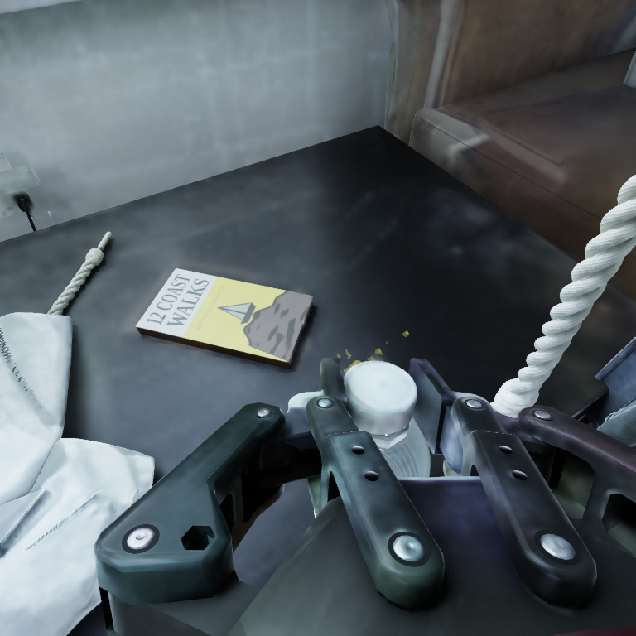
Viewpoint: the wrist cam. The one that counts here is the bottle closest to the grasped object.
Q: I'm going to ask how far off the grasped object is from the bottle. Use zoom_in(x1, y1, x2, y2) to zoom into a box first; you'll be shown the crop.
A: zoom_in(300, 340, 410, 450)
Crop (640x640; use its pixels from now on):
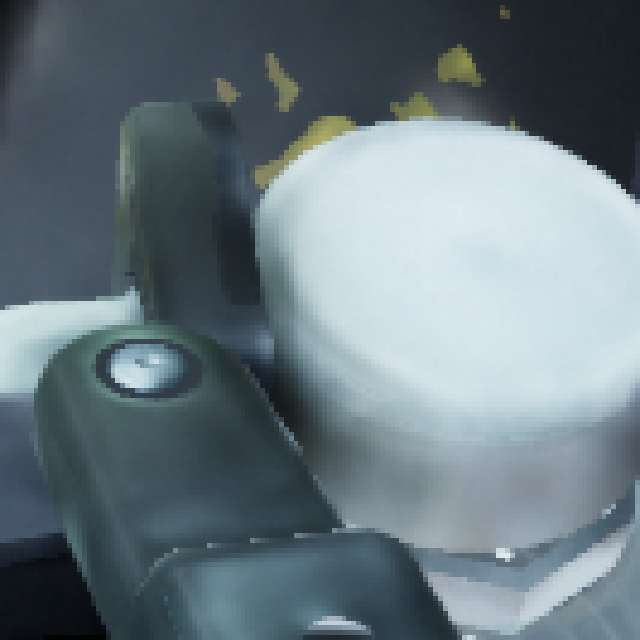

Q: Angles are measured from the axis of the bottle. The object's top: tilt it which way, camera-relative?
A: Toward the camera.

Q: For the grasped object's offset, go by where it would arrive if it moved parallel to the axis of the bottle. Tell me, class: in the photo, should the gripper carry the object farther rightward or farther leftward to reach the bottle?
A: It should carry it farther rightward.

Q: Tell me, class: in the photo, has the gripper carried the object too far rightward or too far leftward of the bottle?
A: It has carried it too far leftward.

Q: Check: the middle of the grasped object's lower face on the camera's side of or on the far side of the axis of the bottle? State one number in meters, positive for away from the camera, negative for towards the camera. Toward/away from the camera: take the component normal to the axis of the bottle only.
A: 0.0004

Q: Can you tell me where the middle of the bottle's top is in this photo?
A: [479, 423]

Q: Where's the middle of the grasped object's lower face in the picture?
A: [442, 379]

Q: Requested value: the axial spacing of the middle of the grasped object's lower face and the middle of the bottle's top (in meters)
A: 0.0042 m

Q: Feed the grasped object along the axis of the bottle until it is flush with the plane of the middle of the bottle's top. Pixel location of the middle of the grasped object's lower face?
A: [436, 405]

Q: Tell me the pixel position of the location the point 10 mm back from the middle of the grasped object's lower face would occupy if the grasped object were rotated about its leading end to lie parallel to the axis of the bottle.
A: [458, 311]
